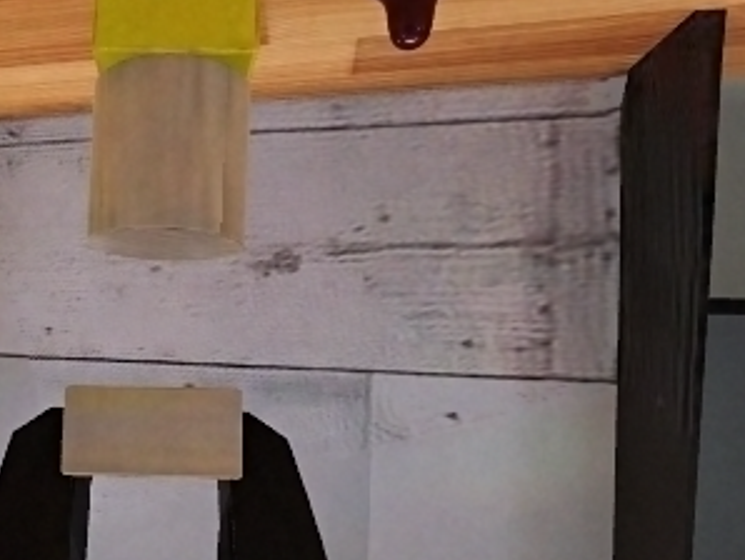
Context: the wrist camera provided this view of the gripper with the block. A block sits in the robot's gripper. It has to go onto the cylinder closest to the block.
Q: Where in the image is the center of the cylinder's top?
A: (164,247)
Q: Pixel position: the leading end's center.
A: (154,397)
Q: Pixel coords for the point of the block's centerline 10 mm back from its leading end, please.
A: (153,451)
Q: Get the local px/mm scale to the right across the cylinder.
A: 5.4
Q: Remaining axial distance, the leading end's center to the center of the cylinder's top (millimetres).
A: 27.9 mm
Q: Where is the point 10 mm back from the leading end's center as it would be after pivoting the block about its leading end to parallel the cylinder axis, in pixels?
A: (152,450)
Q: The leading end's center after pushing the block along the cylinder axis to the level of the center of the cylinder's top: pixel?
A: (161,249)
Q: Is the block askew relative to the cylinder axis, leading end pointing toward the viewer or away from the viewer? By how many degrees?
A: Away, 8.5 degrees
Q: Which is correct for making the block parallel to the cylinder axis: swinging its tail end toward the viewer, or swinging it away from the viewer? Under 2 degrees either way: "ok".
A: Away
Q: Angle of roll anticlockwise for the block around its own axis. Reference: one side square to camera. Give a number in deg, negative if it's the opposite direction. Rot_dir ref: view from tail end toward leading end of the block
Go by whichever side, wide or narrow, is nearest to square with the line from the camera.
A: 1.5
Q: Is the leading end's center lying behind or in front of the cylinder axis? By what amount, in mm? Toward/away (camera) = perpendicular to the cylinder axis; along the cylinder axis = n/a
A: Can't tell exactly from this view: somewhere between 7.0 mm in front and 4.0 mm behind. I'd look again from closer, or from another side.
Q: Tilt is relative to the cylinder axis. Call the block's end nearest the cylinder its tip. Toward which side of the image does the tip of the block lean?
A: Left
